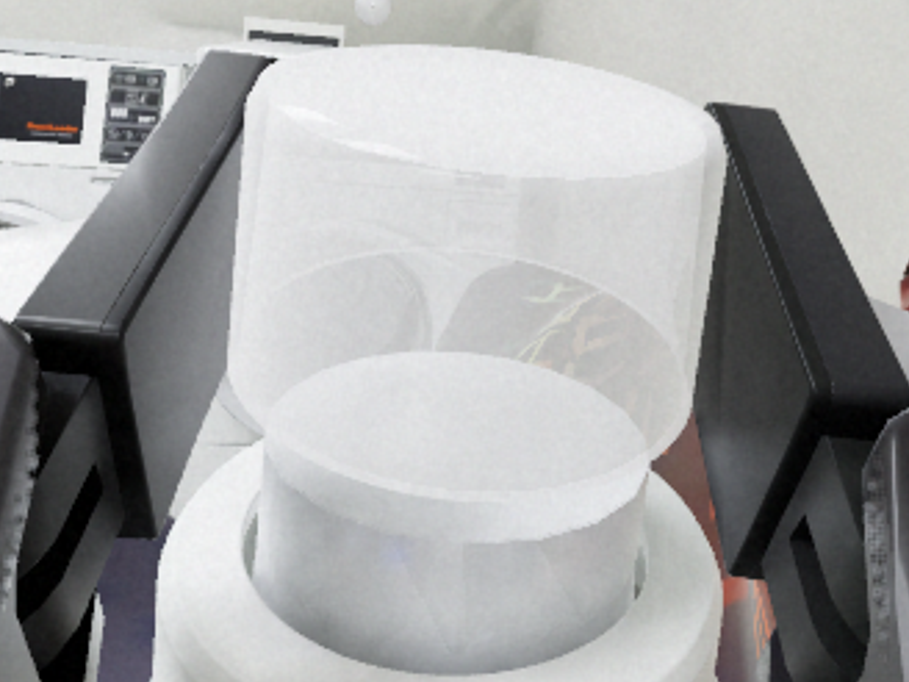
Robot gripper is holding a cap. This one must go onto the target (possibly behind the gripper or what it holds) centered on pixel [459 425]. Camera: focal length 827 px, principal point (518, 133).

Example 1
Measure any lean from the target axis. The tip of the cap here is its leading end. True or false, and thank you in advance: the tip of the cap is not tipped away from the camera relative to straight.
False

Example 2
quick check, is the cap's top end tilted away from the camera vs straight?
no

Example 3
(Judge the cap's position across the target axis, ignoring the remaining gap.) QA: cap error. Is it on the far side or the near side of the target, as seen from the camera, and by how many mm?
Near side, 3.1 mm

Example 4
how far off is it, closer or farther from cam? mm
closer, 3.1 mm
